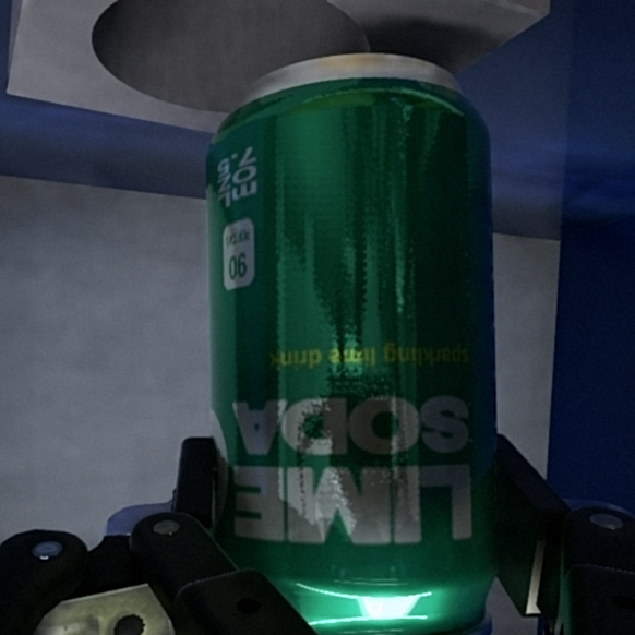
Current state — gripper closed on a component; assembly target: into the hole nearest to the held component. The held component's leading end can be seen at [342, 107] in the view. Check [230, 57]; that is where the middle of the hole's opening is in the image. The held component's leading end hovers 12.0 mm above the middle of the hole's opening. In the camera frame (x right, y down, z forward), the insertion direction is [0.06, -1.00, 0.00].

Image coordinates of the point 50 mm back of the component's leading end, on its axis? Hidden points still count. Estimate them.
[347, 348]
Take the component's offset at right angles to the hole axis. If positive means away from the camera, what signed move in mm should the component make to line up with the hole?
+5 mm
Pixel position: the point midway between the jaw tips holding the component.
[338, 465]
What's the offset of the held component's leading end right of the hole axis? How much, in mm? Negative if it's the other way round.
24
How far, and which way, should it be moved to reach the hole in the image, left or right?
24 mm left
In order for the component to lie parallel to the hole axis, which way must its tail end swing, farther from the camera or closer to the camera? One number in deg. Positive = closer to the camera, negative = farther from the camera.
-0.2
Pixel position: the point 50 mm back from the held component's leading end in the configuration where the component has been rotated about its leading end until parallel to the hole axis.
[328, 348]
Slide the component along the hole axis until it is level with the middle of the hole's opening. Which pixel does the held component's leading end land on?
[346, 49]
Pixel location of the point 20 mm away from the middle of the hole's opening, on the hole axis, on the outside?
[224, 150]
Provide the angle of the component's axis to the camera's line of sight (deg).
67.6°
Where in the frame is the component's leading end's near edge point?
[356, 51]
